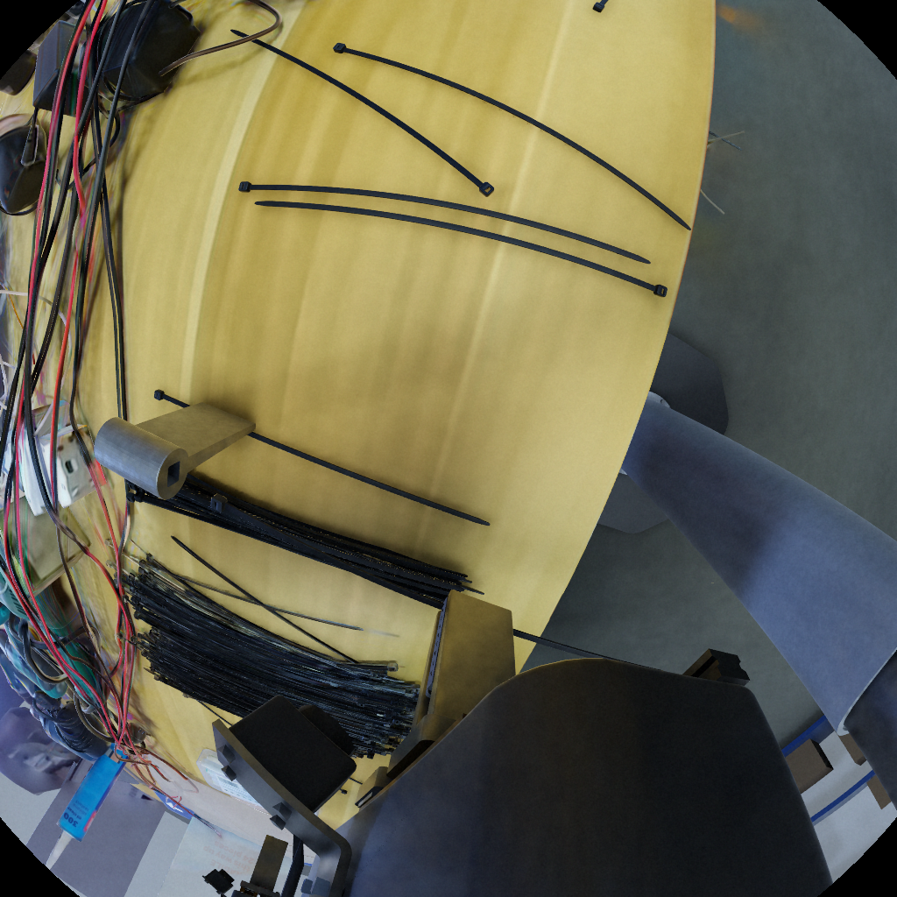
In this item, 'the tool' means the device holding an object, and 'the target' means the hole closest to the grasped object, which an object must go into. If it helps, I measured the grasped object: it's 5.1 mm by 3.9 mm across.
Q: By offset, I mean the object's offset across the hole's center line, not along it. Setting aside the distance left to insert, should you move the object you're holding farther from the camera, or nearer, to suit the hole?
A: Nearer
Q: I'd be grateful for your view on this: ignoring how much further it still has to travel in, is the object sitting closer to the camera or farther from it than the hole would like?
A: farther
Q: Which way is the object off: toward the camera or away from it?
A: Away from the camera, 5.1 mm.
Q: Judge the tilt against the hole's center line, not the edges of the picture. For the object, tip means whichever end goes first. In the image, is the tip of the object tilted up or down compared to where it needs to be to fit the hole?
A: up
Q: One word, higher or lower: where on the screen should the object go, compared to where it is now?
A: higher
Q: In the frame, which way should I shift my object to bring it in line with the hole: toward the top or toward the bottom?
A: top
